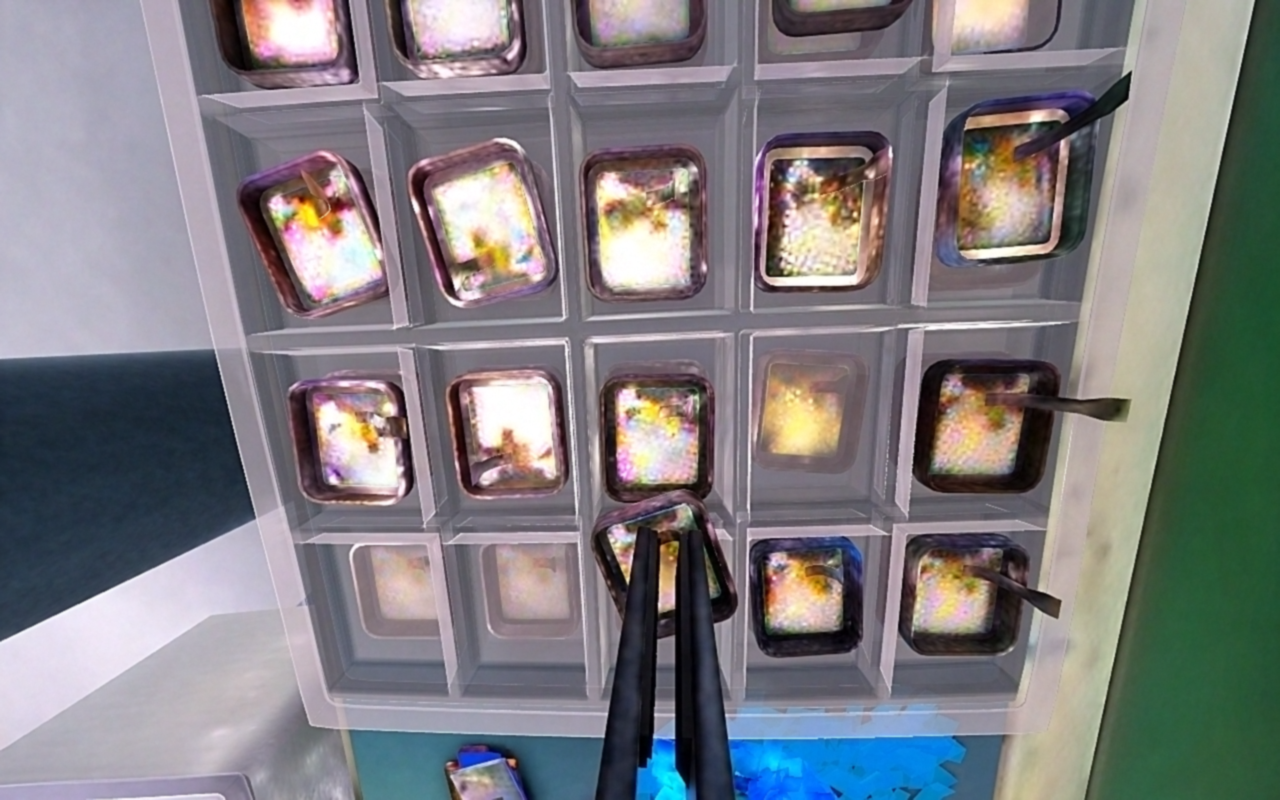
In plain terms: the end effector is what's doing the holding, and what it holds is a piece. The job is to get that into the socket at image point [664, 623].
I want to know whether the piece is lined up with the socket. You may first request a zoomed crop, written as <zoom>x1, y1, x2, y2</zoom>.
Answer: <zoom>430, 260, 970, 800</zoom>
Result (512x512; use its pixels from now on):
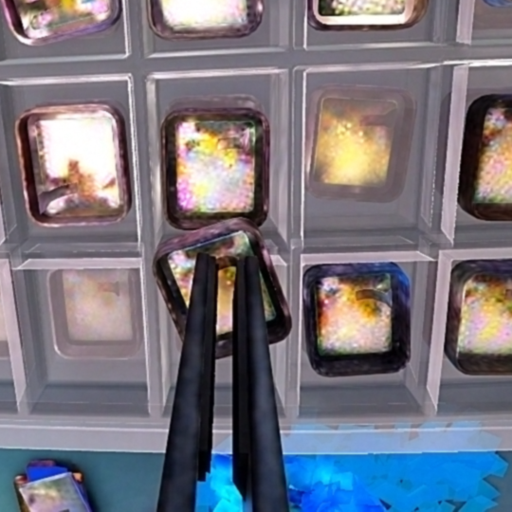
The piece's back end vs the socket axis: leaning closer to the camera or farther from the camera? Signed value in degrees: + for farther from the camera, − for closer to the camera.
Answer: 0
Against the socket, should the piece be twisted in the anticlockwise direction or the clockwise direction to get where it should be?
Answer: clockwise
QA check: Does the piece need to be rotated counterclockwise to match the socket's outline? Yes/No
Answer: No
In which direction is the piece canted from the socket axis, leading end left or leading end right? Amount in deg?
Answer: 1° right
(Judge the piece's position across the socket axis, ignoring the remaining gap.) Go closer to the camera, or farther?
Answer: Farther.
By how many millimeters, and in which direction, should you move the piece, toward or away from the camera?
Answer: 28 mm away from the camera
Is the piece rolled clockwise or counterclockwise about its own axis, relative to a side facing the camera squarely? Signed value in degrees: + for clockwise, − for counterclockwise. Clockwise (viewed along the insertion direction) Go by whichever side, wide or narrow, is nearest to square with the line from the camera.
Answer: -20
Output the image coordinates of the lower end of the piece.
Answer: (222, 282)
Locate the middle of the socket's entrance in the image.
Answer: (222, 344)
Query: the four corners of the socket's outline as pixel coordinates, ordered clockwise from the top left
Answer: (154, 265), (289, 265), (286, 417), (162, 415)
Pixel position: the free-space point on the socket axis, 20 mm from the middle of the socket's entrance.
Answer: (224, 388)
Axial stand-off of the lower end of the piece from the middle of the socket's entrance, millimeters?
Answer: 2 mm
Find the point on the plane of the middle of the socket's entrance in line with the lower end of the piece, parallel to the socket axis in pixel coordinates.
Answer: (221, 278)
